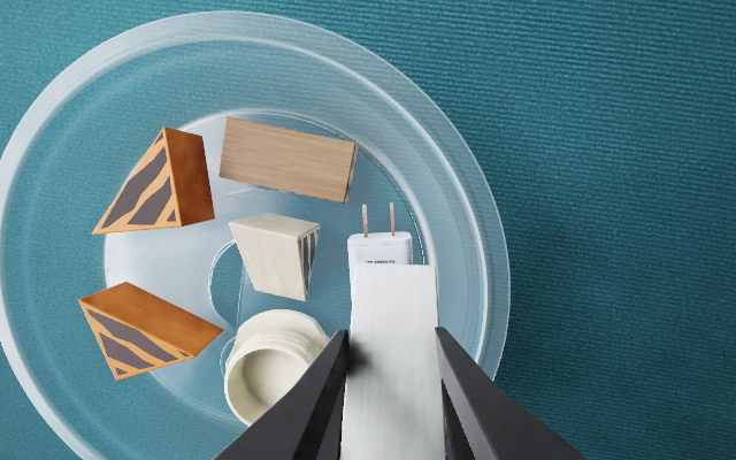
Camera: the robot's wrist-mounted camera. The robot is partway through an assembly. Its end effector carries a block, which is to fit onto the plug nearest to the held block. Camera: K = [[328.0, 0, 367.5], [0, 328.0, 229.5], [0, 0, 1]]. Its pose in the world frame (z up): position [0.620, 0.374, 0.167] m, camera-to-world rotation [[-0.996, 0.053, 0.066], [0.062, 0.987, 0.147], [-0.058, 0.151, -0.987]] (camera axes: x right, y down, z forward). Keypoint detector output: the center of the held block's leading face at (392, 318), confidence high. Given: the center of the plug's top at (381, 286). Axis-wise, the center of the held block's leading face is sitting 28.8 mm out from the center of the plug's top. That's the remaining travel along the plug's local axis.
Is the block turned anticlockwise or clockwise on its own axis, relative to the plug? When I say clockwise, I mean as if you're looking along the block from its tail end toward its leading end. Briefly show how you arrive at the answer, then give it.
Across its leading end, its midline runs from (354, 316) to (431, 320)
Matched to the plug, that would run from (354, 319) to (431, 316)
So it's rolled about 5° clockwise
Final answer: clockwise
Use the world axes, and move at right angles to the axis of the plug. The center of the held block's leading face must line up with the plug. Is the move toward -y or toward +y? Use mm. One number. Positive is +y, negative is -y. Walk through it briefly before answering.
Move to the right ≈ -4.6 mm, along [-1.00, 0.06, 0.00]
Move further from the camera ≈ -2.0 mm, along [0.06, 1.00, 0.00]
y: -4.6 × 0.06 + -2.0 × 1.0 = -2.3 mm
Final answer: -2.3
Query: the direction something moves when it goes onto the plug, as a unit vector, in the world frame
[0.00, 0.00, -1.00]
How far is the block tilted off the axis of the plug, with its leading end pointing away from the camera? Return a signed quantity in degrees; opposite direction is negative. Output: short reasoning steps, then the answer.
If it were straight, the block would be seen about 24° from end-on
It's seen about 28° from end-on
Its tail end leans 28 - 24 = 4° further from the camera, so its leading end points nearer to the camera
Final answer: -4
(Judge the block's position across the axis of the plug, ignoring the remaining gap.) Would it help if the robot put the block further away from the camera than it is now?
No
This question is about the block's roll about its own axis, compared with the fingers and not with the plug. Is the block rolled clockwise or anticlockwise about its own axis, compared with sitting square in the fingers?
clockwise
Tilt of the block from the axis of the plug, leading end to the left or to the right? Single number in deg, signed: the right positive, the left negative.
0
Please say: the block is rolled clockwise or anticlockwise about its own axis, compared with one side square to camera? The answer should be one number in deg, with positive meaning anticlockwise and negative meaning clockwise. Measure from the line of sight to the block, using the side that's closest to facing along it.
-5
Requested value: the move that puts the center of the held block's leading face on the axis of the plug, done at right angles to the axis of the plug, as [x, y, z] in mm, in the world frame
[4.4, -2.3, 0.0]
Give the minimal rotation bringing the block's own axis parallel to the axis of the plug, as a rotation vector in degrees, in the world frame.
[4, 0, 0]
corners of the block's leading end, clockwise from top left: (355, 261), (435, 265), (427, 371), (353, 366)
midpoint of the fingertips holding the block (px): (391, 343)
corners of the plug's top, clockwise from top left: (349, 240), (408, 237), (412, 331), (355, 333)
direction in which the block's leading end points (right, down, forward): [0.05, -0.22, 0.97]
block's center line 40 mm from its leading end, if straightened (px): (395, 387)
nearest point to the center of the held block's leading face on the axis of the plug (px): (380, 312)
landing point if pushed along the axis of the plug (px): (391, 291)
